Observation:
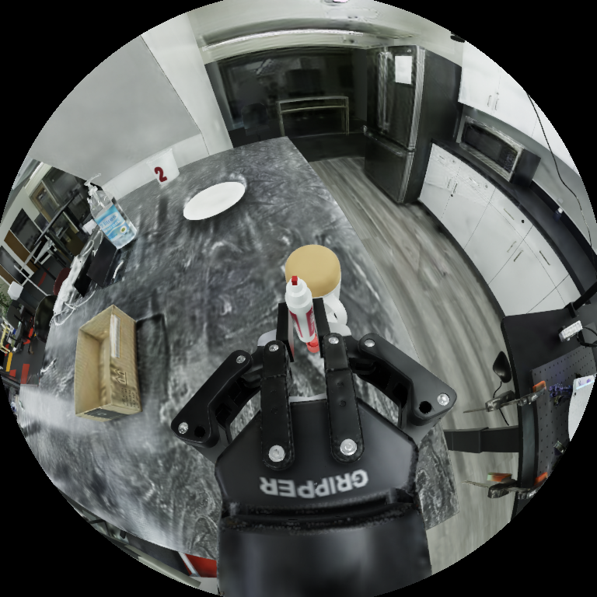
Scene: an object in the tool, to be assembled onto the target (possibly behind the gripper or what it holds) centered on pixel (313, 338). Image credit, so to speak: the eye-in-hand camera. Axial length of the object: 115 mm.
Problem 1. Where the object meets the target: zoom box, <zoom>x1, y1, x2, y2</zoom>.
<zoom>250, 290, 350, 390</zoom>
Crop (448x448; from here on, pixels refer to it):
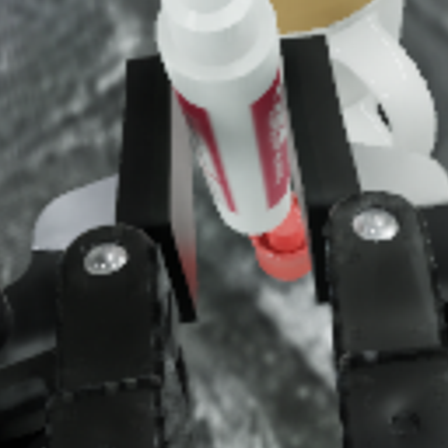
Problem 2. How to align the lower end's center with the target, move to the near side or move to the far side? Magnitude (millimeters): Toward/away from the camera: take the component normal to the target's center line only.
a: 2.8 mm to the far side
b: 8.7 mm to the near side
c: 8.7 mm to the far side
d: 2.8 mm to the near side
a
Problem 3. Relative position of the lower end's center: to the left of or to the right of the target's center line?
left
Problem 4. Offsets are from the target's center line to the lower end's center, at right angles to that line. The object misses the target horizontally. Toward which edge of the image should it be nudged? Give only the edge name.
right
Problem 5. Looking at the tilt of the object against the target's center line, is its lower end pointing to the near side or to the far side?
far side
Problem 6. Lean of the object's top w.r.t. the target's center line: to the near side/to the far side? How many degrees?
near side, 6°
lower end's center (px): (254,199)
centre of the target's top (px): (283,217)
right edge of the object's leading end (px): (290,194)
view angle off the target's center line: 21°
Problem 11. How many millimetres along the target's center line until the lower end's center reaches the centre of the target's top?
Can't tell exactly at this size: probably 18 to 43 mm. A closer look would help.
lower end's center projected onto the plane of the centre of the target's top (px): (260,231)
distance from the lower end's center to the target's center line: 6.9 mm
